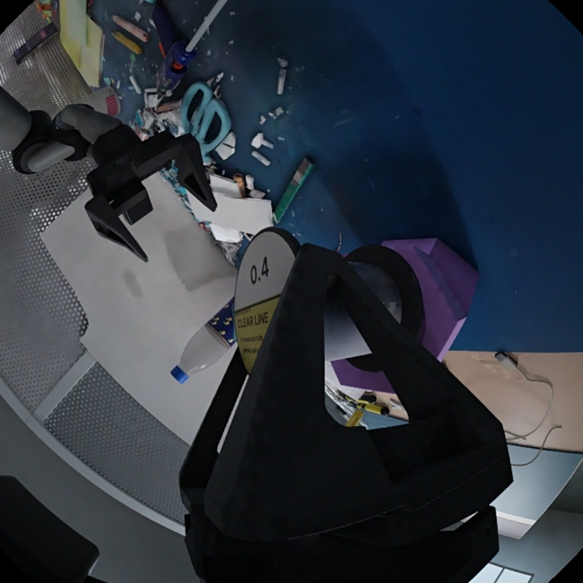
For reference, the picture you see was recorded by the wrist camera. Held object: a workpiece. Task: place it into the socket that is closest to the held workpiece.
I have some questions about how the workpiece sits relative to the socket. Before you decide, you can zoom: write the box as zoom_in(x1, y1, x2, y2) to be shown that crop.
zoom_in(190, 120, 530, 460)
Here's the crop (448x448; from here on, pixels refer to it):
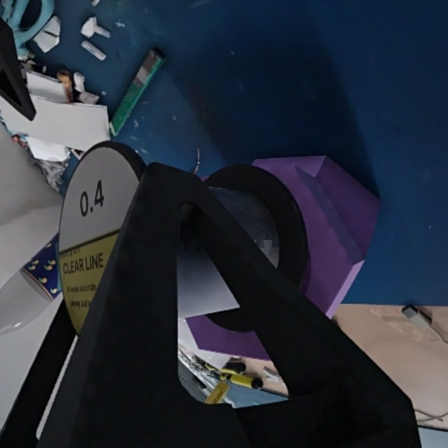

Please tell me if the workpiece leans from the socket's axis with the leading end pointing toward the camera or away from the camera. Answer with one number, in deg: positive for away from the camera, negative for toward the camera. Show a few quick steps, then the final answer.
Leading end at (237, 248)
50 mm back along its center line: (131, 252)
If it were straight, that would be at (158, 251)
The difference has a component of 30.8 px away from the camera
At about 2.4 px/mm, that's 30.8 / 2.4 = 12.8 mm
Its back end leans asin(12.8 / 50) = 15° that way, so its leading end points toward the camera
Answer: -15

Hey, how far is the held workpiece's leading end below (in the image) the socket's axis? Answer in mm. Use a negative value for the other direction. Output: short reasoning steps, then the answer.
Leading end at (237, 248), socket at (244, 265)
Gap along the axis ≈ 38.3 mm
Pushed straight in, it lands at (271, 247)
Its miss has a component of 15.6 px up in the image
Scale that way ≈ 1.96 px/mm
Offset = 15.6 / 1.96 = 8.0 mm
Answer: -8.0

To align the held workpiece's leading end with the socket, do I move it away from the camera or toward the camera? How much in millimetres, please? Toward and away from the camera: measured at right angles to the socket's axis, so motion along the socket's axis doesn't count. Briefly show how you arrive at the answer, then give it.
Leading end at (237, 248), socket at (244, 265)
Gap along the axis ≈ 38.3 mm
Pushed straight in, it lands at (271, 247)
Its miss has a component of 28.9 px toward the camera
Scale that way ≈ 1.75 px/mm
Offset = 28.9 / 1.75 = 16.5 mm
Answer: away, 16.5 mm

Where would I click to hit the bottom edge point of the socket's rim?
(248, 334)

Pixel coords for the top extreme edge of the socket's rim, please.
(237, 196)

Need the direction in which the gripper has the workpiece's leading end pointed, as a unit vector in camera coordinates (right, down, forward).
[0.86, 0.02, 0.52]
